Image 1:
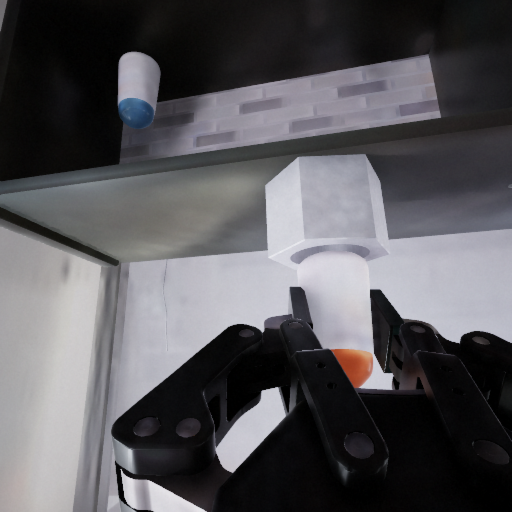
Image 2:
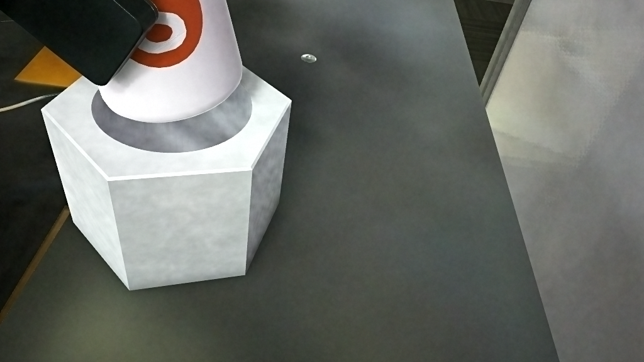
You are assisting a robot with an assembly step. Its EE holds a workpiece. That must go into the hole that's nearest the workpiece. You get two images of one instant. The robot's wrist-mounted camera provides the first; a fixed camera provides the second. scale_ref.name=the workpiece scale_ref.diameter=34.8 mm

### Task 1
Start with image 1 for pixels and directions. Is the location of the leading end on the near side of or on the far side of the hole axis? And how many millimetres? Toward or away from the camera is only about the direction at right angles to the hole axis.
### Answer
far side, 0.4 mm
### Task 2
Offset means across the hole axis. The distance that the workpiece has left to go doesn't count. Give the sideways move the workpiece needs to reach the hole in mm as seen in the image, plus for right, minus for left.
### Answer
-0.8 mm
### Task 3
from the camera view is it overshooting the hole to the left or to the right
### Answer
to the right
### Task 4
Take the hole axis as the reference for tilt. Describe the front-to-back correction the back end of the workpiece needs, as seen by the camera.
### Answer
Leaning away from the camera
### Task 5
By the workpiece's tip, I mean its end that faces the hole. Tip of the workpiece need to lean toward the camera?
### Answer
Yes
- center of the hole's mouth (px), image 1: (329, 256)
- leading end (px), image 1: (331, 264)
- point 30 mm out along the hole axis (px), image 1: (334, 315)
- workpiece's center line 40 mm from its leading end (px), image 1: (338, 343)
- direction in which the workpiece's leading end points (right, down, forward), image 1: [0.03, -0.89, 0.46]
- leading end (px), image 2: (176, 87)
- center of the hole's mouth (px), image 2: (174, 102)
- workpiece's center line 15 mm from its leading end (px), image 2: (159, 32)
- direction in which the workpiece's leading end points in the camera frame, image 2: [0.06, 0.73, 0.68]
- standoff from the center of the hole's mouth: 4.4 mm
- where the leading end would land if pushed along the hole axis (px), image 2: (177, 101)
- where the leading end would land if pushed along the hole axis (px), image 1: (330, 256)
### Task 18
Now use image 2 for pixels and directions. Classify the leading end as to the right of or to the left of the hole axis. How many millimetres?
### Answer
right, 0.6 mm
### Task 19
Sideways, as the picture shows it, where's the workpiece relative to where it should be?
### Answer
Too far right
